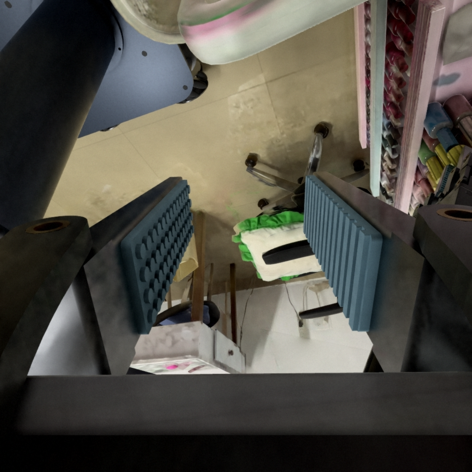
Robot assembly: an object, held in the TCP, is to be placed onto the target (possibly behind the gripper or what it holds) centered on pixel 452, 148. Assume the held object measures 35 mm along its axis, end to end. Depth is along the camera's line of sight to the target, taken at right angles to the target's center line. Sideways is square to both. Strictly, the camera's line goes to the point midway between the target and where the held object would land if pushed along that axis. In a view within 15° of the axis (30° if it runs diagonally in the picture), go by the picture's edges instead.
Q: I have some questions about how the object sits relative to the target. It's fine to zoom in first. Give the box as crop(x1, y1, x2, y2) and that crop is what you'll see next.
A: crop(372, 90, 472, 190)
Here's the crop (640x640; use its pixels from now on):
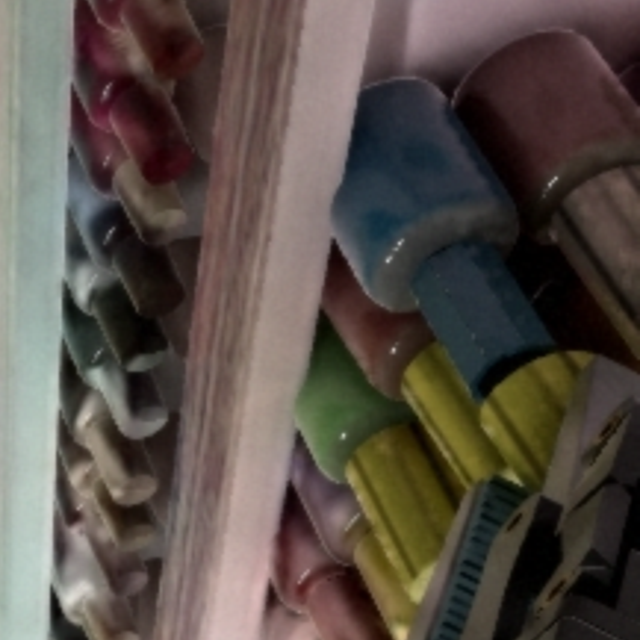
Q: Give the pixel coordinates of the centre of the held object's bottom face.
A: [538, 392]
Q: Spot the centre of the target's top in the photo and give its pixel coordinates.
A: [515, 375]
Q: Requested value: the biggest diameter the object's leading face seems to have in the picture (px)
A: 135
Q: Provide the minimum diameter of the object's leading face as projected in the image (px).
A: 62
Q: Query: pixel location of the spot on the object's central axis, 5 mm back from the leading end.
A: [551, 409]
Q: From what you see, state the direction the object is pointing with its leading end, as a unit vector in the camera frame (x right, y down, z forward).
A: [-0.08, -0.83, 0.56]
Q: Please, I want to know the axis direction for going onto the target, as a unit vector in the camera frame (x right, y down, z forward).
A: [-0.01, -0.83, 0.55]
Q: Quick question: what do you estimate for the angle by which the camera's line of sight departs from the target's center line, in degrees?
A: 52
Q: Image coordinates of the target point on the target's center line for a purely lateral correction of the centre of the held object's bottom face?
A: [525, 392]
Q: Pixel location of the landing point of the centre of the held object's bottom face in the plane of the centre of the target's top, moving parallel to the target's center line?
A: [528, 375]
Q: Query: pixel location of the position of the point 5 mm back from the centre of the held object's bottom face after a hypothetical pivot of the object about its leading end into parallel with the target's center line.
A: [549, 409]
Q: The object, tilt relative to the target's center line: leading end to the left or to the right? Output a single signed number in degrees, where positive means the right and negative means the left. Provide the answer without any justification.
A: -3
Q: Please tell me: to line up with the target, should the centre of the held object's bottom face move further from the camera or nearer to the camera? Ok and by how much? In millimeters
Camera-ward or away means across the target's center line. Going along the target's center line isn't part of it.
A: 2.1 mm nearer
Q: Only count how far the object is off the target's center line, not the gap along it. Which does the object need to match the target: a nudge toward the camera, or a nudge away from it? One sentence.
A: It needs a nudge toward the camera.
